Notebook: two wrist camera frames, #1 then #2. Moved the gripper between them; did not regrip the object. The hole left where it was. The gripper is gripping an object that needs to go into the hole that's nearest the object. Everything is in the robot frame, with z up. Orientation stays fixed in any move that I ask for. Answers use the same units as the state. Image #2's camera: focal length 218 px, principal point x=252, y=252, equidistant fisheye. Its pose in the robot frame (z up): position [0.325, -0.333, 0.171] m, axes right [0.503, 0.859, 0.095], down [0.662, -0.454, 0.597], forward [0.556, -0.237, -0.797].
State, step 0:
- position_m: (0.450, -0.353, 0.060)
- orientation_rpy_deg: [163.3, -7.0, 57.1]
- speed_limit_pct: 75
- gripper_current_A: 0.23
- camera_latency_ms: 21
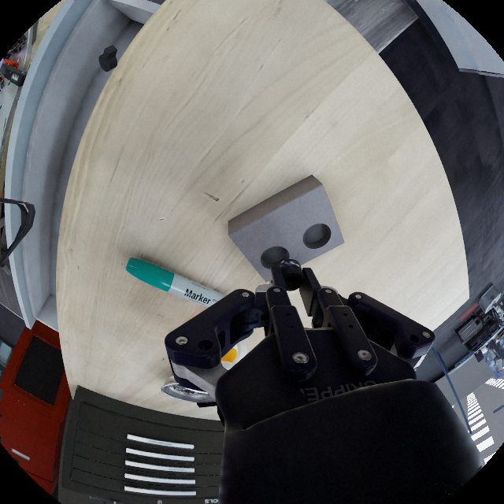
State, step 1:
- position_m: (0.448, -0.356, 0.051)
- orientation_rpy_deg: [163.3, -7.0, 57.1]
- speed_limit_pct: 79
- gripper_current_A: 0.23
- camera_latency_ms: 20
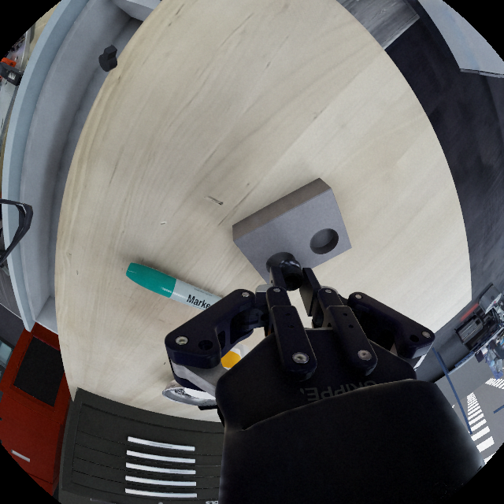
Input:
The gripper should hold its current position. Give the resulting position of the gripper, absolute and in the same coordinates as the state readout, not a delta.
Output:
(0.448, -0.356, 0.051)
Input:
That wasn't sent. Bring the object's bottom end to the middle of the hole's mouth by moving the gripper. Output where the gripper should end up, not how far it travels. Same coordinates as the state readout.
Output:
(0.446, -0.361, 0.043)
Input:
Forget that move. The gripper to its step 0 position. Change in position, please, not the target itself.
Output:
(0.002, 0.003, 0.009)
